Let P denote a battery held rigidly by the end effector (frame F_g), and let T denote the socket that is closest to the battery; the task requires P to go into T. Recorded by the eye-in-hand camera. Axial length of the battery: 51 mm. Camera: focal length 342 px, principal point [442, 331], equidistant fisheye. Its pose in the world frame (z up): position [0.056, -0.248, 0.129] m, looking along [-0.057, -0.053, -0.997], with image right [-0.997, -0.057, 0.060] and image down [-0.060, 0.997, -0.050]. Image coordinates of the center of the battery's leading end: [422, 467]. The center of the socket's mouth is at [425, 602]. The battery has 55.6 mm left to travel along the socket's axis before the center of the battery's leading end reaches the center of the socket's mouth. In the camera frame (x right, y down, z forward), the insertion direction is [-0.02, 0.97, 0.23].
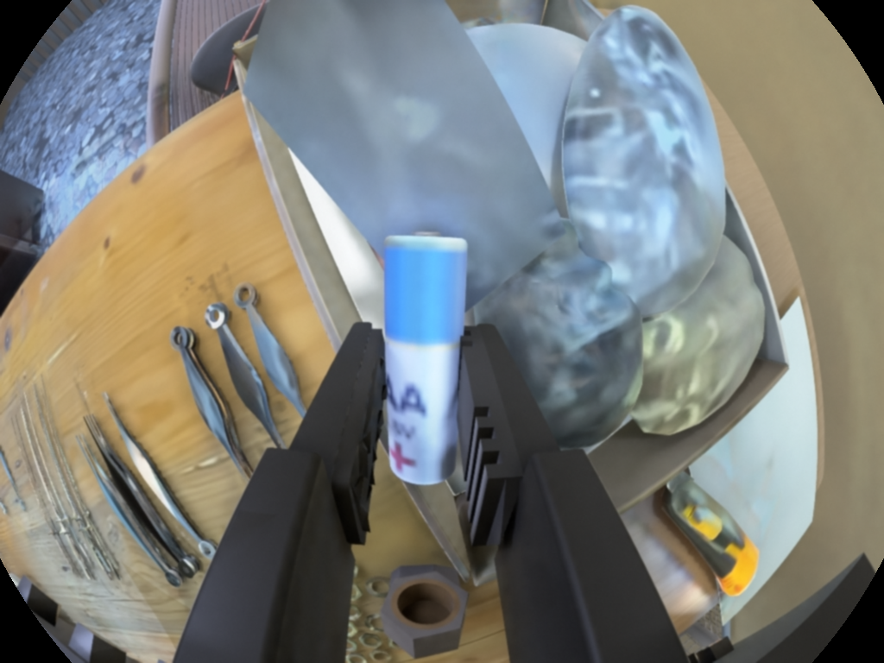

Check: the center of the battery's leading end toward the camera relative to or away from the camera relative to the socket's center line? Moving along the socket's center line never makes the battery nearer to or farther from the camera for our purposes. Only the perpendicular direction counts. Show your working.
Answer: Leading end at [422, 467], socket at [425, 602]
Gap along the axis ≈ 55.6 mm
Pushed straight in, it lands at [424, 597]
Its miss has a component of 5.4 px away from the camera
Scale that way ≈ 2.4 px/mm
Offset = 5.4 / 2.4 = 2.3 mm
Answer: away
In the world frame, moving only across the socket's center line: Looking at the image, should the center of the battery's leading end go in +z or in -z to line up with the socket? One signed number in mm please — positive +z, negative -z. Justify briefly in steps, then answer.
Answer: Move right ≈ 0.4 mm, along [-1.00, -0.05, 0.01]
Move away from the camera ≈ -2.3 mm, along [0.01, -0.28, -0.96]
z: 0.4 × 0.01 + -2.3 × -0.96 = 2.2 mm
Answer: 2.2
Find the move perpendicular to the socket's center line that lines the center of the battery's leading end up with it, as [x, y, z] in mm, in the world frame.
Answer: [-0.4, 0.6, 2.2]
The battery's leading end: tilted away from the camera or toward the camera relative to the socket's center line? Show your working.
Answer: If it were straight, the battery would be seen about 54° from end-on
It's seen about 51° from end-on
Its tail end leans 54 - 51 = 3° toward the camera, so its leading end points away from the camera
Answer: away
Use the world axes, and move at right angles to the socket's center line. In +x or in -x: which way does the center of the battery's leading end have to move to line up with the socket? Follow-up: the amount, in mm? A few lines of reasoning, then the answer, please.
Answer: Move right ≈ 0.4 mm, along [-1.00, -0.05, 0.01]
Move away from the camera ≈ -2.3 mm, along [0.01, -0.28, -0.96]
x: 0.4 × -1.0 + -2.3 × 0.01 = -0.4 mm
Answer: -x, 0.4 mm
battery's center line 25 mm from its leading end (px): [423, 367]
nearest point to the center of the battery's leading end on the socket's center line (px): [424, 473]
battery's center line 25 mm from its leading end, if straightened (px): [423, 364]
